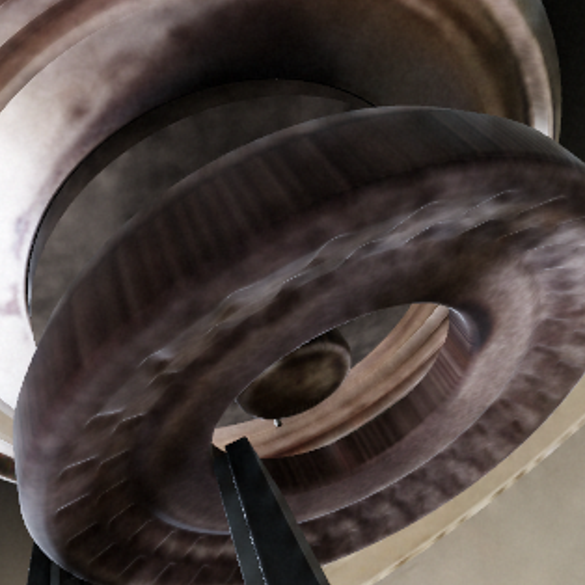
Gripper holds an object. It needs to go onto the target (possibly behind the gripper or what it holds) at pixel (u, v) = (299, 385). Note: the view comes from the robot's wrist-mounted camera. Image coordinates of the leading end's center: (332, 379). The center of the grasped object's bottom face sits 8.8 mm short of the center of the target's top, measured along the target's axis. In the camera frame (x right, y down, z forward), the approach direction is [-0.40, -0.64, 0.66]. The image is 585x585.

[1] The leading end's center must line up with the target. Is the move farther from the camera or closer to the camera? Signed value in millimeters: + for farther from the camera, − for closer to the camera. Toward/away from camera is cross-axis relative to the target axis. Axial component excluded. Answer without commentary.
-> 10.6
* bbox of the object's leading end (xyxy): [24, 102, 563, 523]
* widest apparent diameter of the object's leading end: 586 px
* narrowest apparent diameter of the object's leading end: 350 px
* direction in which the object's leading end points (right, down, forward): [-0.39, -0.63, 0.67]
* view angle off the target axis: 59°
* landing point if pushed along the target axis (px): (314, 347)
